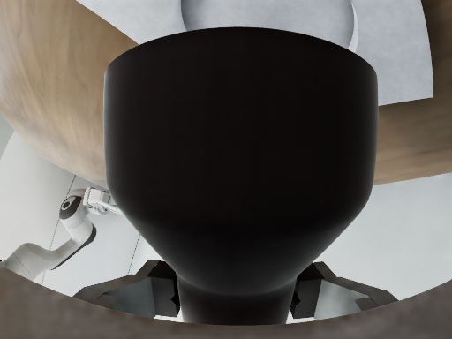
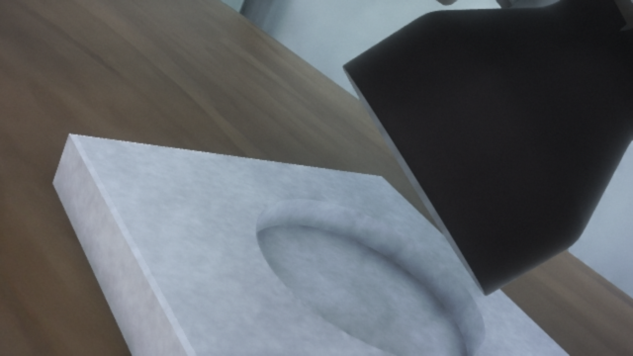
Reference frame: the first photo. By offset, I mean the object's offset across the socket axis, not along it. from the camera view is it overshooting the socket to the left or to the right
to the left

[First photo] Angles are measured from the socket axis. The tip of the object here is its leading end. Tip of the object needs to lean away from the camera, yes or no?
Yes

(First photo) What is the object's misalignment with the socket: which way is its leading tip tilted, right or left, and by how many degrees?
Left, 16 degrees

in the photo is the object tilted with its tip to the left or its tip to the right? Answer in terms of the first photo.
left

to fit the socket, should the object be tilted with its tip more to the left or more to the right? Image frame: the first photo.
right

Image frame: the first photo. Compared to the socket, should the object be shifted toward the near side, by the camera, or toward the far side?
Toward the far side, 3.3 mm.

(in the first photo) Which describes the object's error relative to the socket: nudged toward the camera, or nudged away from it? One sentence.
It's nudged toward the camera.

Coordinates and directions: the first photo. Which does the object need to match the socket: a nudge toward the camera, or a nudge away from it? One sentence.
It needs a nudge away from the camera.
